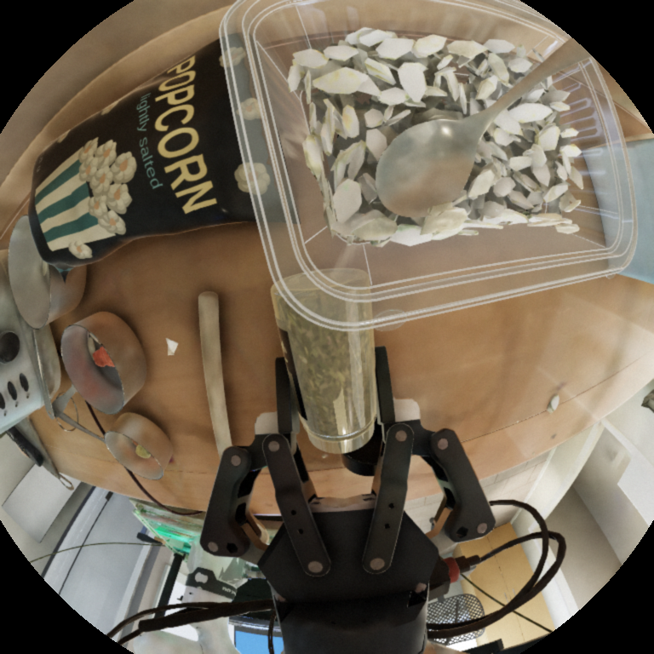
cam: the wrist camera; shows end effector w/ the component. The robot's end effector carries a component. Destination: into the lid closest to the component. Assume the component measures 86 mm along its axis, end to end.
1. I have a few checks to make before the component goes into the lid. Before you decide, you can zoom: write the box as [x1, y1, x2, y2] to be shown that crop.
[240, 290, 460, 510]
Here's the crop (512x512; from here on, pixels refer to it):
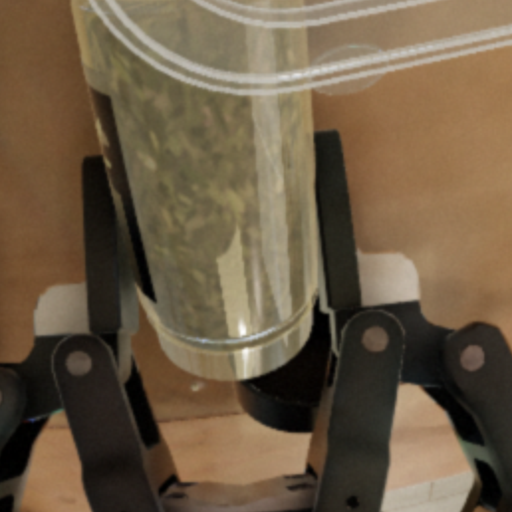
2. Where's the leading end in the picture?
(234, 321)
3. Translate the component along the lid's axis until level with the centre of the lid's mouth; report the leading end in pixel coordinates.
(240, 365)
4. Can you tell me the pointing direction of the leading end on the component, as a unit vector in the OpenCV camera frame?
[0.13, 0.91, 0.39]
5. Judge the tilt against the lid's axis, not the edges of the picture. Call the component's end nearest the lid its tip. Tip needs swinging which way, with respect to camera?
Toward the camera.
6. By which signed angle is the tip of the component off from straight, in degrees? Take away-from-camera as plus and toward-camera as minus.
+4°
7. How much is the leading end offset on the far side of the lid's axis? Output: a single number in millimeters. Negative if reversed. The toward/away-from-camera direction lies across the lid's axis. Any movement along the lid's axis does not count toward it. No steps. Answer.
-6.1
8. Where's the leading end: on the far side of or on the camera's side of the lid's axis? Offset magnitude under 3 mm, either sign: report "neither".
camera's side
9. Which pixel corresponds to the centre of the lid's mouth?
(311, 343)
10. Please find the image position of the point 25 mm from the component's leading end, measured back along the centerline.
(223, 243)
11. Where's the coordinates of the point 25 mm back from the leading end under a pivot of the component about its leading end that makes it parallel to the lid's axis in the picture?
(223, 239)
